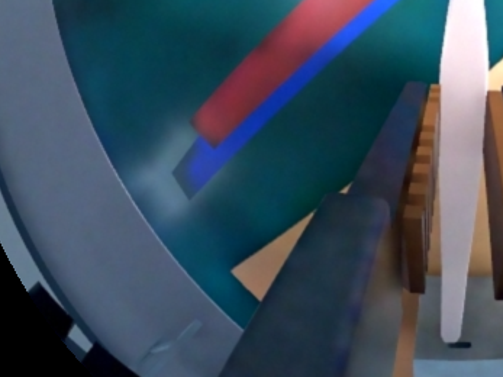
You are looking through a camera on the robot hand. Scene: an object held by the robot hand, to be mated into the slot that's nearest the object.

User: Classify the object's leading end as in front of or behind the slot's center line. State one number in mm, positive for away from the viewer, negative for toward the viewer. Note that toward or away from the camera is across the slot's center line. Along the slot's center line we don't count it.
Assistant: +0.4

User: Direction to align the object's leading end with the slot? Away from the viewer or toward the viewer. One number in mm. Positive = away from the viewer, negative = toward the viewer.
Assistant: -0.4

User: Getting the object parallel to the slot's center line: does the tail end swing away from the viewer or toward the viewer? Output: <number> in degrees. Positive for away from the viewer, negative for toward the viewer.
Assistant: -1

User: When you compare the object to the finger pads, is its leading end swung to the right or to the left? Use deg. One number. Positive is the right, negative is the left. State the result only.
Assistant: 0
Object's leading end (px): (450, 340)
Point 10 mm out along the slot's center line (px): (461, 325)
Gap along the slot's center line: 1.8 mm
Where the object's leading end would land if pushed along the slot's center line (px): (450, 343)
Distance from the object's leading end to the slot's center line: 2.8 mm
